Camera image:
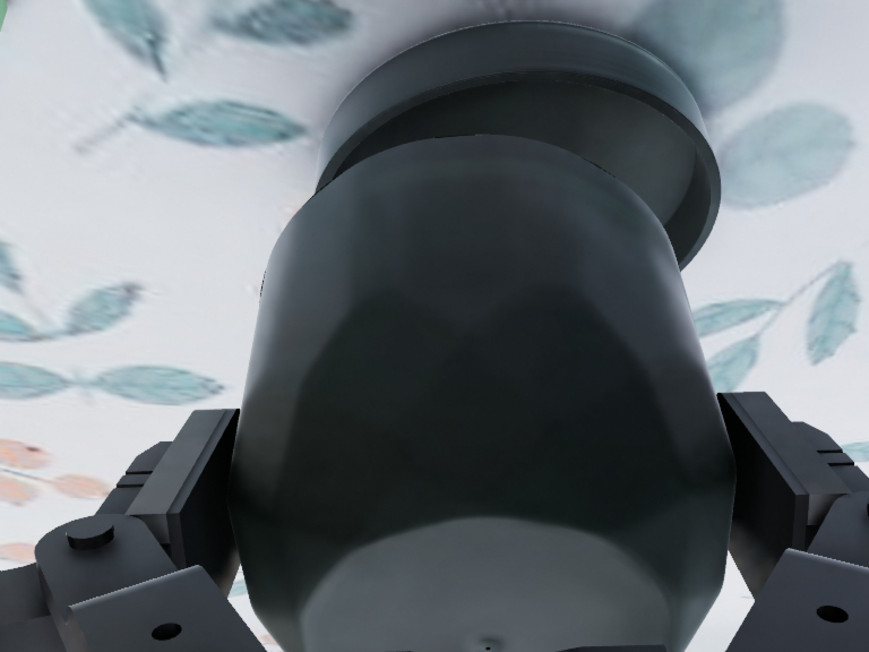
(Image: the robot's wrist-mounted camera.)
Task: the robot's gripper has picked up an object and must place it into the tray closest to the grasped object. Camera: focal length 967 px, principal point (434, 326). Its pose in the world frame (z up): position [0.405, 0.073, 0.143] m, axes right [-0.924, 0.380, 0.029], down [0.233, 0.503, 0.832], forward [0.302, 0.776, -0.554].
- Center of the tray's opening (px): (514, 227)
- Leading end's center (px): (471, 330)
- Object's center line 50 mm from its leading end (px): (482, 538)
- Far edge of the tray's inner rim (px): (519, 332)
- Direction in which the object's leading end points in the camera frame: [0.00, -0.58, 0.82]
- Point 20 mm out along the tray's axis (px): (522, 306)
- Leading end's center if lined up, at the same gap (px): (526, 354)
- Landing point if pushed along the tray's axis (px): (463, 200)

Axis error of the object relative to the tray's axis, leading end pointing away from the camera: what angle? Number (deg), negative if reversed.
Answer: +21

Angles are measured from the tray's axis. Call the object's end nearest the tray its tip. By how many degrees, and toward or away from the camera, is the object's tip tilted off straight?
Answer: 21 degrees, away from the camera.

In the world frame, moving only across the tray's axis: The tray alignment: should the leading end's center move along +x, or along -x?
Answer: -x

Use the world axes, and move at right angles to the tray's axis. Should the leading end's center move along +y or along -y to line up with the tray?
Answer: +y

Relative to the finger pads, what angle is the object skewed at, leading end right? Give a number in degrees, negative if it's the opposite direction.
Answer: 0

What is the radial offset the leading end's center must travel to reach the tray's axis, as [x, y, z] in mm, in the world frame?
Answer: [-6.7, 12.1, 0.0]

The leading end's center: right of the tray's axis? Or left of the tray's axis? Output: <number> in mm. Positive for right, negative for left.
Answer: -9.9

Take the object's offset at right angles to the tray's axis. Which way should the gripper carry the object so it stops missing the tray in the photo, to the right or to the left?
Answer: It should carry it to the right.

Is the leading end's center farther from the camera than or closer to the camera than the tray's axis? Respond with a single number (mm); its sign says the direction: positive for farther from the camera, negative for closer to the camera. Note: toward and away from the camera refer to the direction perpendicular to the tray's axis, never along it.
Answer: -9.7
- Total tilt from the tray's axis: 21 deg
